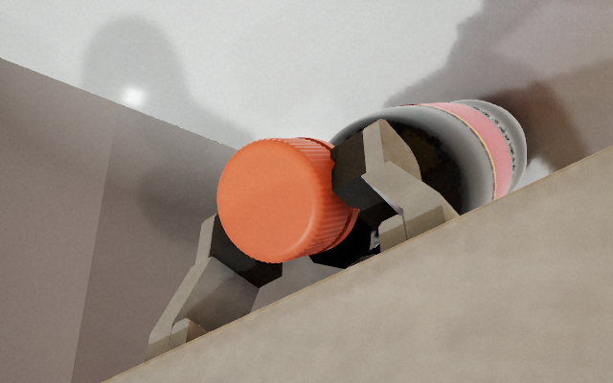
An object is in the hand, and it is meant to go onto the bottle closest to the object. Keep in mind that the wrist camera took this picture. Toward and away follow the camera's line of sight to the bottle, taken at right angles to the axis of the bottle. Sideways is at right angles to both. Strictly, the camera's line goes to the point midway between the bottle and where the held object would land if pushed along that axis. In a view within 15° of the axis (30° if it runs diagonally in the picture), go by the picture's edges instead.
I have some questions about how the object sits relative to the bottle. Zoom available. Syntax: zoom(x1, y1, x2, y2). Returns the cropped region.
zoom(200, 100, 450, 350)
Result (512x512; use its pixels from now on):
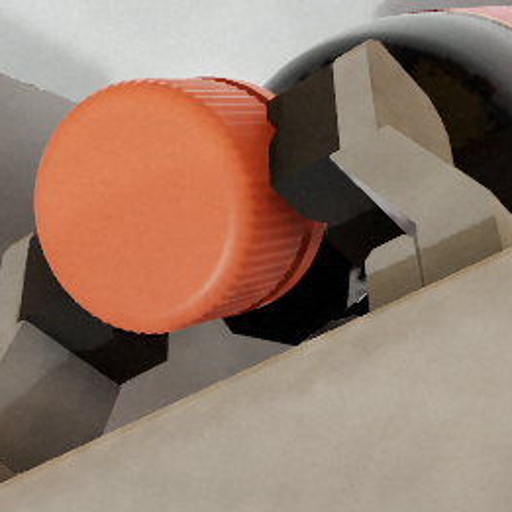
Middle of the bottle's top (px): (270, 258)
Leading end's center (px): (219, 195)
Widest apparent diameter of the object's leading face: 236 px
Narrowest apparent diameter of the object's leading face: 209 px
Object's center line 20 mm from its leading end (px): (139, 207)
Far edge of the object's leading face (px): (127, 239)
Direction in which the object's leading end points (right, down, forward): [0.46, -0.06, 0.89]
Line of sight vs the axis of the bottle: 26°
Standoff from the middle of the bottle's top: 11.5 mm
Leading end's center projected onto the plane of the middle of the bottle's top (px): (255, 182)

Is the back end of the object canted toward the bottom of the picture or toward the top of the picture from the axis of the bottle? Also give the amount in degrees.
Up, 6°

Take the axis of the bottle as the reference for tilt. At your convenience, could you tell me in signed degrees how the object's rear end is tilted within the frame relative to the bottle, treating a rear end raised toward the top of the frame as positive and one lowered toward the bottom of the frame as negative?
+6°
